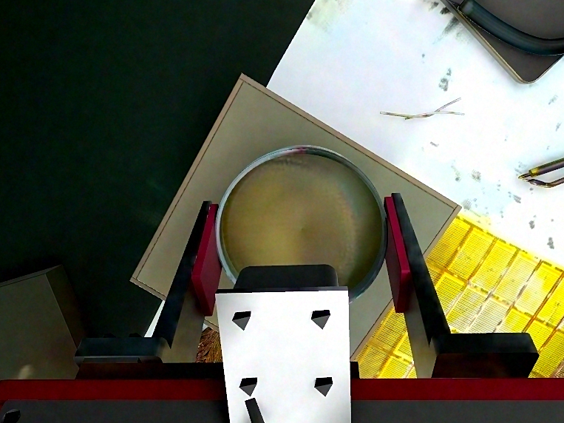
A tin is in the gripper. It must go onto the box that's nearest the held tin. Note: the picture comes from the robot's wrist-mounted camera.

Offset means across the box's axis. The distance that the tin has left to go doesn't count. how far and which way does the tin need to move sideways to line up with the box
8.9 mm left
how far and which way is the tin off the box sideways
8.9 mm right
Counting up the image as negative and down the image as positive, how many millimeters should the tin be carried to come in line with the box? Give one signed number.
+21.5 mm
